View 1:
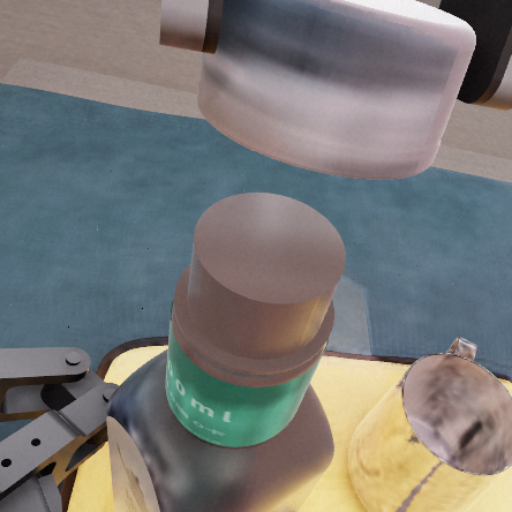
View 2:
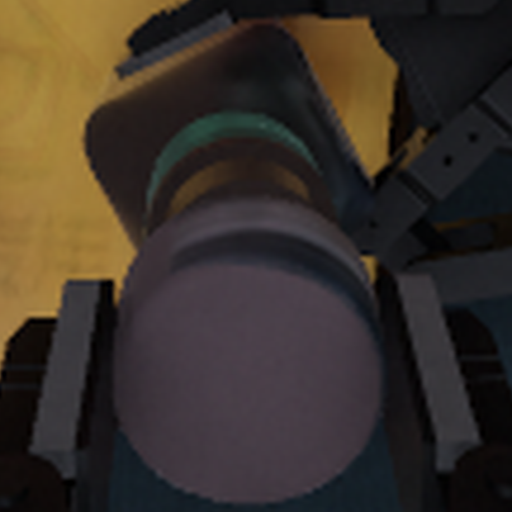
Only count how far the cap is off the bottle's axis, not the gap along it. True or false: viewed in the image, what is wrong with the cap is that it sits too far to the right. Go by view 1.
True
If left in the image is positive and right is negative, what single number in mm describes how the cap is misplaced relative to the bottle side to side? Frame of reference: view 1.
-2.1 mm
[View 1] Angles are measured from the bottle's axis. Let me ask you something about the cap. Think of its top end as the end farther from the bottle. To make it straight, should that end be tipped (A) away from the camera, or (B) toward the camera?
B
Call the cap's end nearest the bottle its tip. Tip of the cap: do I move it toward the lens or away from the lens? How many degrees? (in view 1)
Away from the lens, 11°
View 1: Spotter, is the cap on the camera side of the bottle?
Yes
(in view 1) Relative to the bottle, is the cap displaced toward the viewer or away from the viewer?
Toward the viewer
